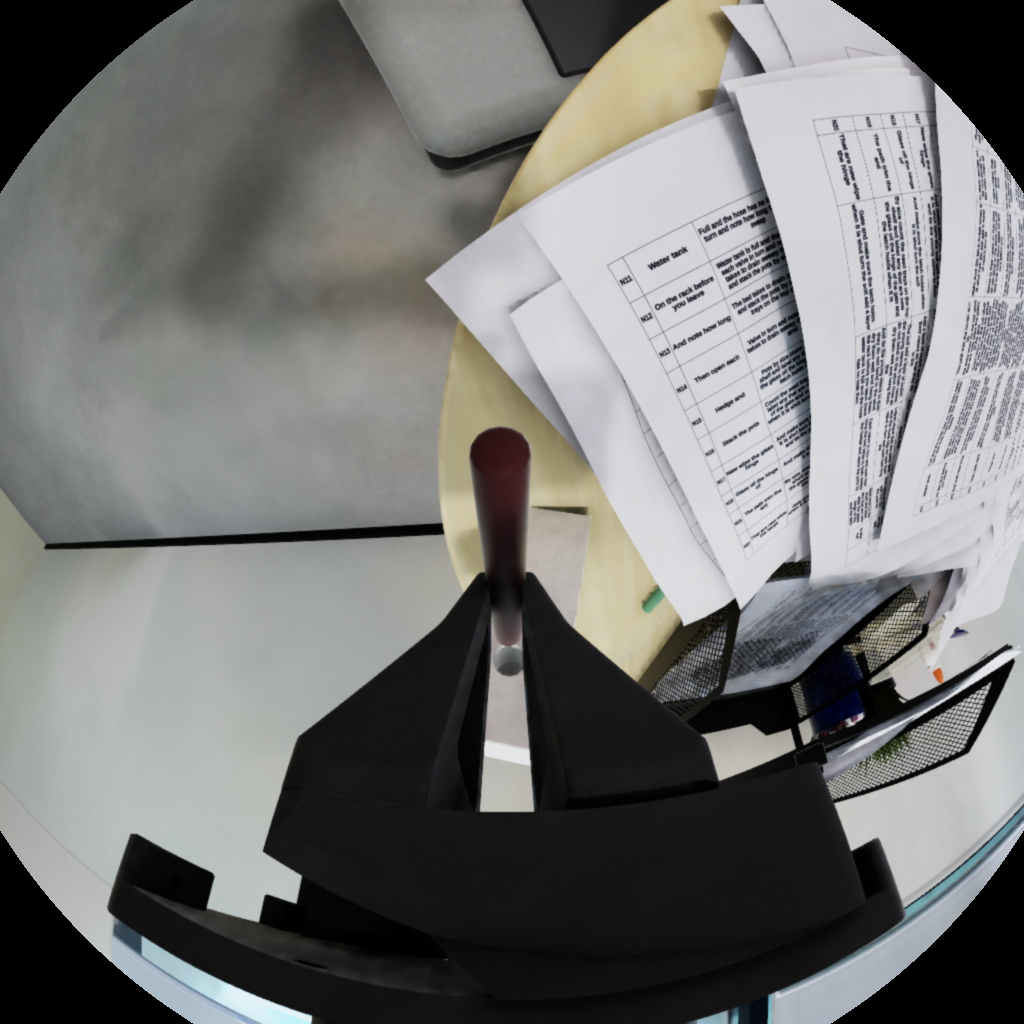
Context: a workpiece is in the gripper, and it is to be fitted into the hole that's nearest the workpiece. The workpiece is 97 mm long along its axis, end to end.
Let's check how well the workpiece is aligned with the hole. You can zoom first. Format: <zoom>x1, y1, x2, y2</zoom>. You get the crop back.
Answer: <zoom>410, 530, 580, 700</zoom>
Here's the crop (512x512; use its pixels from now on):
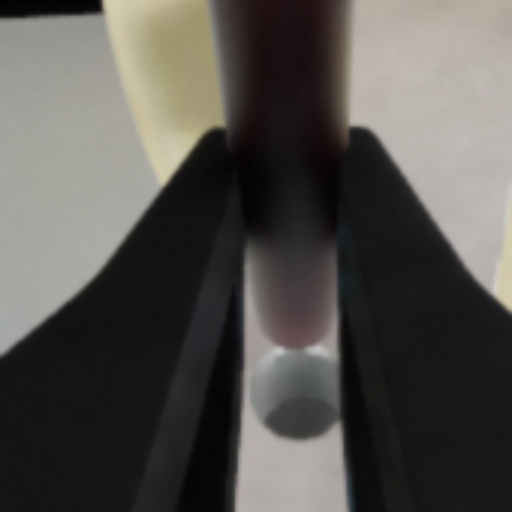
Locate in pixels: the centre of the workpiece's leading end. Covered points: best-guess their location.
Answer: (296, 307)
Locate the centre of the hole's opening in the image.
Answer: (299, 389)
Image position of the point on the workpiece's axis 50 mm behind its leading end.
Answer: (287, 128)
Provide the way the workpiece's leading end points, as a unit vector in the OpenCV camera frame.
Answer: [0.01, 0.57, 0.82]
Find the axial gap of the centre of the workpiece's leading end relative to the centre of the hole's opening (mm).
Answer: 15.5 mm
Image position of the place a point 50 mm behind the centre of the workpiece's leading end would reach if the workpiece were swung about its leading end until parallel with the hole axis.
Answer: (273, 51)
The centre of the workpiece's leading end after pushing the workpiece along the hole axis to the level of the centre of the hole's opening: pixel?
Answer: (300, 360)
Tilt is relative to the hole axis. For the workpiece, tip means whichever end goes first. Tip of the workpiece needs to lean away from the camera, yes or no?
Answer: No
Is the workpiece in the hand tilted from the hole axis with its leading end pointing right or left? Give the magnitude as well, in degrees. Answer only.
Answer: Left, 1°
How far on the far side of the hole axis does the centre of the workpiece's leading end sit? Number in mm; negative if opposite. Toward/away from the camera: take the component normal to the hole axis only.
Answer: 4.3
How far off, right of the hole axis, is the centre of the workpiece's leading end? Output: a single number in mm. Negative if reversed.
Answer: 0.6
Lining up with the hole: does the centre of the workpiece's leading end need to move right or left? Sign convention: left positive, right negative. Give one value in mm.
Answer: 0.6
